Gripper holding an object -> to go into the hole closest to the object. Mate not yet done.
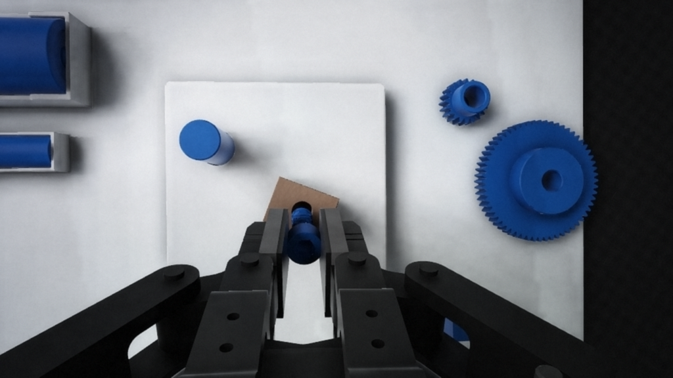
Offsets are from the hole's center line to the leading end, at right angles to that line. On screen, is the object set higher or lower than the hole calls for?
lower
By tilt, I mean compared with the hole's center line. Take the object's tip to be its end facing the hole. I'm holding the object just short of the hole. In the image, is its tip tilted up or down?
Up
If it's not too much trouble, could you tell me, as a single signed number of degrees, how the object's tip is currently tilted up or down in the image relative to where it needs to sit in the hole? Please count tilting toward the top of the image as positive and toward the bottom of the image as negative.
+19°
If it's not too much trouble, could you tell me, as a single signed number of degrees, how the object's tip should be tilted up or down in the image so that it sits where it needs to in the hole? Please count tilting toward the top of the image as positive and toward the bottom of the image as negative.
-19°
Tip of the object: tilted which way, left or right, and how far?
2° to the left
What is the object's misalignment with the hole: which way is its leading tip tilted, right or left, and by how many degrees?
Left, 2 degrees
